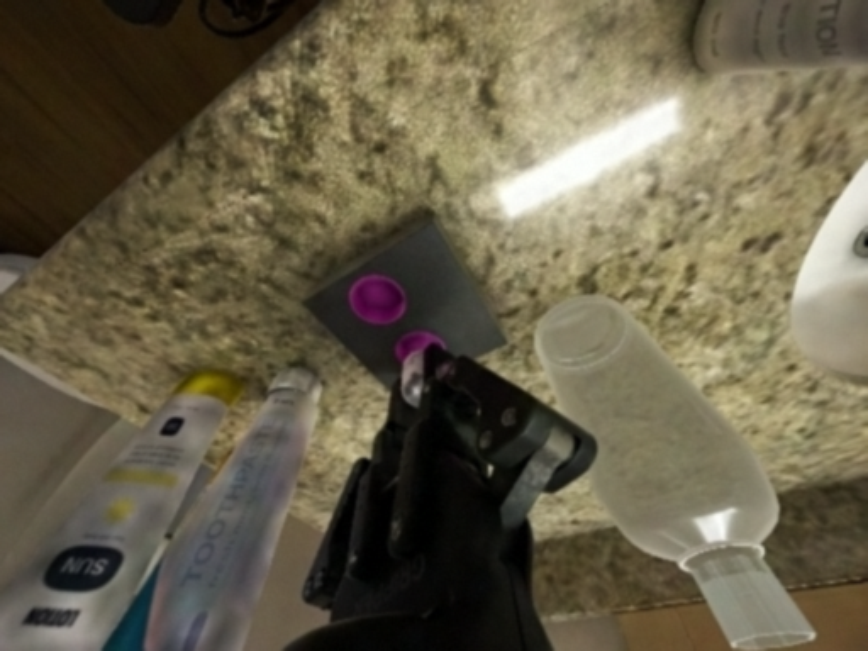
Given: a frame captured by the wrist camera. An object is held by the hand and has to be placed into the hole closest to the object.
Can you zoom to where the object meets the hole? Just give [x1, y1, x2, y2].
[350, 280, 520, 450]
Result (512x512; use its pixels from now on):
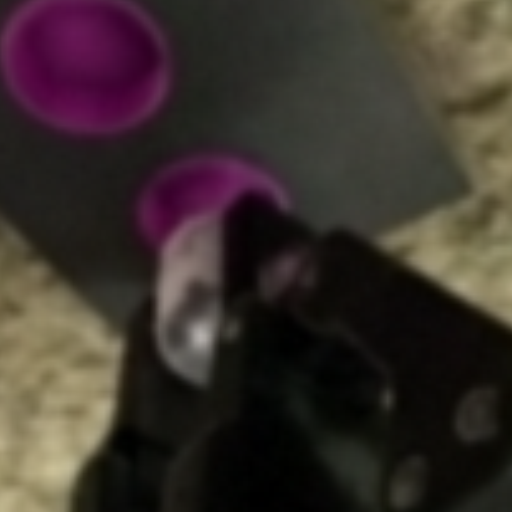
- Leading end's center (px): [229, 267]
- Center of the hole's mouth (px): [212, 218]
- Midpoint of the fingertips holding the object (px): [223, 272]
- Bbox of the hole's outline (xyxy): [143, 162, 281, 269]
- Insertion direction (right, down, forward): [0.01, -0.58, 0.81]
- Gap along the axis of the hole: 16.3 mm
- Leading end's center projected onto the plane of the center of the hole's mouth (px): [232, 215]

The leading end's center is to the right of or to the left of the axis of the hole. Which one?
Right

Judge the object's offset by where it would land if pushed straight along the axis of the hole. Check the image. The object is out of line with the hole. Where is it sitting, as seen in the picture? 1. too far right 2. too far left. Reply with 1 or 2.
1

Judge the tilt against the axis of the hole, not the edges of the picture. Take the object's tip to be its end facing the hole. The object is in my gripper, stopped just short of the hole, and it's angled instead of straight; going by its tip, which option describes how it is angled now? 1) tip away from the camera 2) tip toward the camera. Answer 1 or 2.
1

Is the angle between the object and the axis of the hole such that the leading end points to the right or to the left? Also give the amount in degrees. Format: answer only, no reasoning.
3° left

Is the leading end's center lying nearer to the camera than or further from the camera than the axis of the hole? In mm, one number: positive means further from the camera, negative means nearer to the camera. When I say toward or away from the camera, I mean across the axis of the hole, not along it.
-1.0
